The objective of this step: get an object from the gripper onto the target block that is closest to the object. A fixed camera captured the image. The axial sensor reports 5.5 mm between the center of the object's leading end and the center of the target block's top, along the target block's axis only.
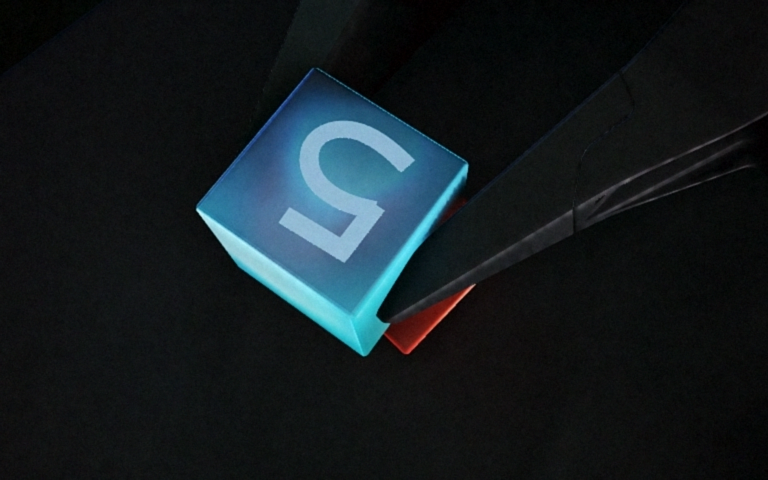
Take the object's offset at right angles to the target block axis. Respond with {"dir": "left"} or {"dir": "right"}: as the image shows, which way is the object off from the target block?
{"dir": "left"}

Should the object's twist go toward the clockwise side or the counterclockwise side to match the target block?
clockwise

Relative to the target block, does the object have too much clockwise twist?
No.

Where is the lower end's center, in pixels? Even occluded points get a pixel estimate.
(348,247)

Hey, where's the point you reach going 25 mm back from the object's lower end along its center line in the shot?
(335,196)

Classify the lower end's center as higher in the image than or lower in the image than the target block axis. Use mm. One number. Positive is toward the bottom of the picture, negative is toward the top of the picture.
1.1

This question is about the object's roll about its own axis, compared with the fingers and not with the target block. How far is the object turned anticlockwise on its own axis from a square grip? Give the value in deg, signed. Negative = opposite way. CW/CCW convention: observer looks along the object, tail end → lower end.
11

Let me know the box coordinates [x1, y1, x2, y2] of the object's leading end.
[236, 146, 460, 358]

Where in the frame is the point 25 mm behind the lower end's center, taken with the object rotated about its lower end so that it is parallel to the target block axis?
(336,225)

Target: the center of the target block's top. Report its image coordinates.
(404,245)

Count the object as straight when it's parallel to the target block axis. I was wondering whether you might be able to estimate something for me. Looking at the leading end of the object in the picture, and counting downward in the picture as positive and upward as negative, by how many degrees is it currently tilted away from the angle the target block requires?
+11°

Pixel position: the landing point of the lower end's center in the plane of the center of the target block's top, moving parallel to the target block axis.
(350,251)

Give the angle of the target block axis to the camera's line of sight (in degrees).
8 deg
